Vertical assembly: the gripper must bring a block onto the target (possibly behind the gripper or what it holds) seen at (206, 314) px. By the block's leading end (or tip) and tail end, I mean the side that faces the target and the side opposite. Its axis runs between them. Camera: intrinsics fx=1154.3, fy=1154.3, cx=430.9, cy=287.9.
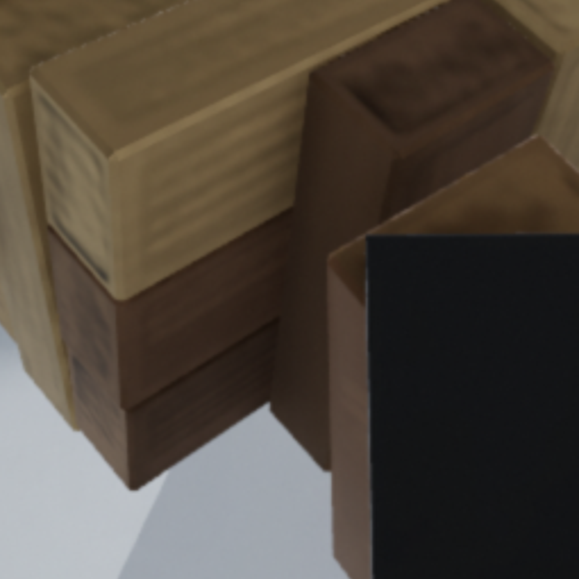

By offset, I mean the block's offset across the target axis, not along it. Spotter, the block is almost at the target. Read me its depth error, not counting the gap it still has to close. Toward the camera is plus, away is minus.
+2.7 mm

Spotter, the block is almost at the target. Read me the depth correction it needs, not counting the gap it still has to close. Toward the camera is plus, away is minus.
-2.7 mm

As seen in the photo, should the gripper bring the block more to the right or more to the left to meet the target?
It should bring it more to the left.

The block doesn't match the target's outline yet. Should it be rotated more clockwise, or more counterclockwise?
It should be rotated more clockwise.

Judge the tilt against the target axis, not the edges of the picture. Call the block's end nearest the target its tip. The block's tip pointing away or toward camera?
away

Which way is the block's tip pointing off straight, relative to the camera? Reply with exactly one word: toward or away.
away

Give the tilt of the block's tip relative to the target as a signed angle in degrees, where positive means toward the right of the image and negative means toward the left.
+4°
